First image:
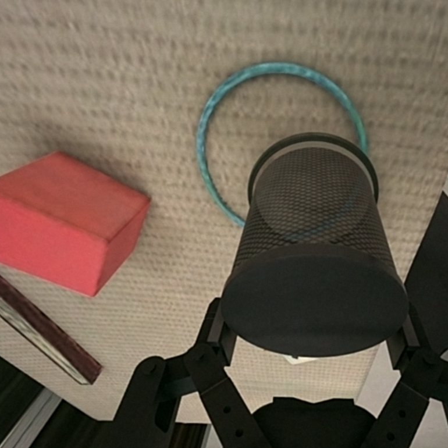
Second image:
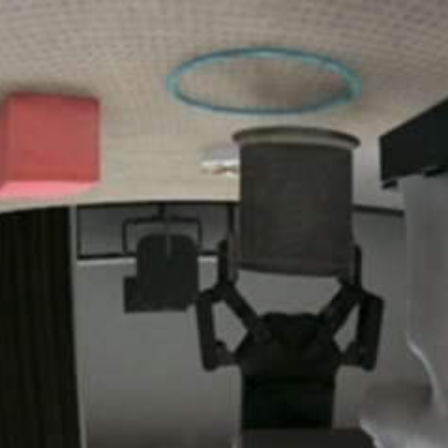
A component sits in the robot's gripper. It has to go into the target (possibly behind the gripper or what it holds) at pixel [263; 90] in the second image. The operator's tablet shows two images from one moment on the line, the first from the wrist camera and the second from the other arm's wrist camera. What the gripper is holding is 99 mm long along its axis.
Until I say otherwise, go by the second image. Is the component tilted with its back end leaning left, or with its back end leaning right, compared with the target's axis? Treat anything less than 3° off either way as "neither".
neither
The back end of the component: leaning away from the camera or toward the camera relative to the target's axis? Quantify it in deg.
Away, 7°
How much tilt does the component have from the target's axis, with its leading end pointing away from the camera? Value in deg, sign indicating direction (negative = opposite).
-7
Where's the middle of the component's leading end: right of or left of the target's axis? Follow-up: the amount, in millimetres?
Right, 22 mm
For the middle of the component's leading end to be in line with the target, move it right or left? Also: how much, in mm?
Left, 22 mm
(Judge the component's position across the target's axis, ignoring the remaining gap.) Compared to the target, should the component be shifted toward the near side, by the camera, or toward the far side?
Toward the near side, 12 mm.
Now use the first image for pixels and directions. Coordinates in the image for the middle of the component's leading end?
[312, 199]
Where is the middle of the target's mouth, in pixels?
[282, 170]
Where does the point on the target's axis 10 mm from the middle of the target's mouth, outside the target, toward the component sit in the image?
[281, 175]
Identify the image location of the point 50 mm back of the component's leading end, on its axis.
[312, 247]
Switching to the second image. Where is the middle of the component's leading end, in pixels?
[296, 136]
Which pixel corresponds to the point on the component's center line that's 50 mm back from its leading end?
[295, 203]
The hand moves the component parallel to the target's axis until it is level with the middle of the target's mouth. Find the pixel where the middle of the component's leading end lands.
[294, 96]
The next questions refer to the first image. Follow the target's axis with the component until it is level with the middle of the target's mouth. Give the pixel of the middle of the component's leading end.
[312, 181]
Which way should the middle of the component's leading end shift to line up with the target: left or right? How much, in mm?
Left, 24 mm
